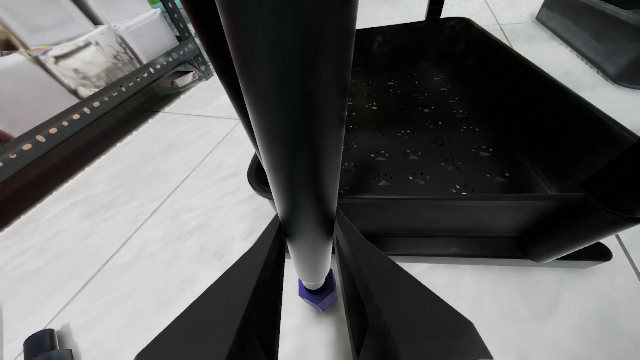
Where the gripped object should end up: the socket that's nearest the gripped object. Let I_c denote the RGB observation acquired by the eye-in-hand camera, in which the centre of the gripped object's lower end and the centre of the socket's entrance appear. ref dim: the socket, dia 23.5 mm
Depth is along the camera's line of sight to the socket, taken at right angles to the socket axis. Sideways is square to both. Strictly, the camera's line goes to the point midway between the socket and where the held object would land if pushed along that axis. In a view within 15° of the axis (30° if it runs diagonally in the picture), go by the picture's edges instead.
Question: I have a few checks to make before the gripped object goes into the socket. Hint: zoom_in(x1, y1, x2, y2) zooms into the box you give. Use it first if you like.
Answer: zoom_in(260, 240, 360, 340)
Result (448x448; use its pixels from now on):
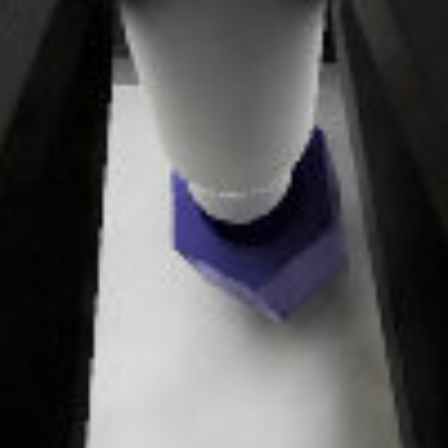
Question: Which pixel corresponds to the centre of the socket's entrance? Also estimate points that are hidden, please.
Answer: (249, 186)
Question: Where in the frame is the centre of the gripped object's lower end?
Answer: (238, 165)
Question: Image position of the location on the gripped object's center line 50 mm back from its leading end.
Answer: (230, 75)
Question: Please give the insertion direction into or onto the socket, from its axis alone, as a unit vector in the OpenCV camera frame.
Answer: [0.14, 0.64, 0.76]
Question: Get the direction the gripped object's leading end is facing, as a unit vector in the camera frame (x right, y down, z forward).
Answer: [0.00, 0.65, 0.76]
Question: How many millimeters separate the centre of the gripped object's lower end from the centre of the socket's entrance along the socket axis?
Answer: Can't tell exactly from this far: roughly 2 to 25 mm. A closer look would help.
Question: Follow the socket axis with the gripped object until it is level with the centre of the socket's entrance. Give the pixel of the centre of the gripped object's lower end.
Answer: (250, 186)
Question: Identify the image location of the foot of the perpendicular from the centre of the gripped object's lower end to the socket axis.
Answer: (237, 165)
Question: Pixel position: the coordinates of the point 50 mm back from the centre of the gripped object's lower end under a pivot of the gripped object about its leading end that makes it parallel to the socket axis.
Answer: (188, 78)
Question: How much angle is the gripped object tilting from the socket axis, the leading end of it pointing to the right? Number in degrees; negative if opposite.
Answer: -7
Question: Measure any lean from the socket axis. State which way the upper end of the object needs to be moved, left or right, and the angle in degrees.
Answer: Left, 7 degrees
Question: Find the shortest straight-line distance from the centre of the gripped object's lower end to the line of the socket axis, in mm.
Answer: 0.3 mm
